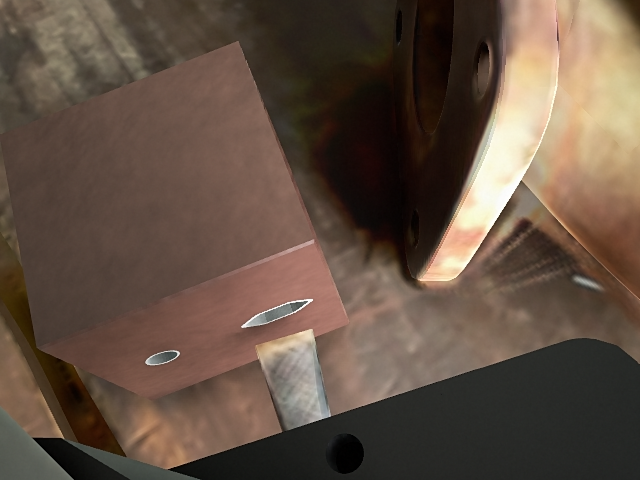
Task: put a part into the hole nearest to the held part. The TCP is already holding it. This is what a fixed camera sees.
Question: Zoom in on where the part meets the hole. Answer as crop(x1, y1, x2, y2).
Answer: crop(160, 300, 340, 480)
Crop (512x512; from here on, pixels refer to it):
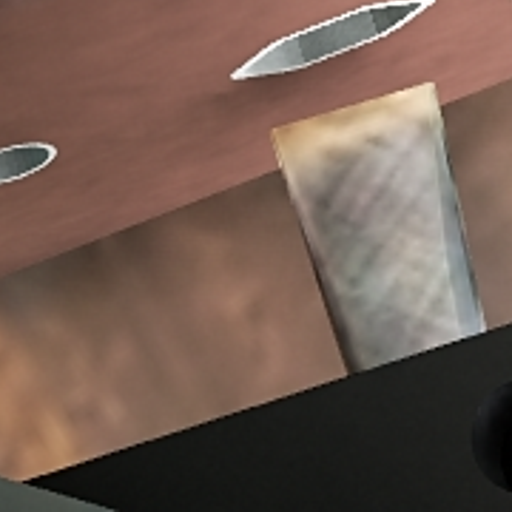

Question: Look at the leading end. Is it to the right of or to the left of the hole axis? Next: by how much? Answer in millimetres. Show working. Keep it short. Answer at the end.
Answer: Leading end at (351, 107), hole at (332, 37)
Gap along the axis ≈ 7.3 mm
Pushed straight in, it lands at (328, 39)
Its miss has a component of 4.4 px to the left
Scale that way ≈ 10.3 px/mm
Offset = 4.4 / 10.3 = 0.4 mm
Answer: 0.4 mm left

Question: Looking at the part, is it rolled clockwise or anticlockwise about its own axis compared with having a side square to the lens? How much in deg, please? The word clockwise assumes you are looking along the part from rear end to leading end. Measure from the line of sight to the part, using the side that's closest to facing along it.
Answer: 3° anticlockwise

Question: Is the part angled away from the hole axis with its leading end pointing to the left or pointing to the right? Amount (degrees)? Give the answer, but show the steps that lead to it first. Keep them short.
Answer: Leading end at (351, 107)
10 mm back along its center line: (377, 202)
If it were straight, that would be at (384, 204)
The difference has a component of 6.4 px to the left
At about 10.73 px/mm, that's 6.4 / 10.73 = 0.6 mm
Its rear end leans asin(0.6 / 10) = 3° that way, so its leading end points to the right
Answer: 3° right

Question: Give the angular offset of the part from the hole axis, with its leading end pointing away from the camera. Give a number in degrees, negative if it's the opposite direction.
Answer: 7

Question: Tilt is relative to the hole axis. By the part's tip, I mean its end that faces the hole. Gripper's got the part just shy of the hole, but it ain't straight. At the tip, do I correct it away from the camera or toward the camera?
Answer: Toward
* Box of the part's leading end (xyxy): [267, 80, 435, 135]
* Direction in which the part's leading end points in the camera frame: [-0.26, -0.81, 0.53]
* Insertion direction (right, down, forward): [-0.33, -0.85, 0.41]
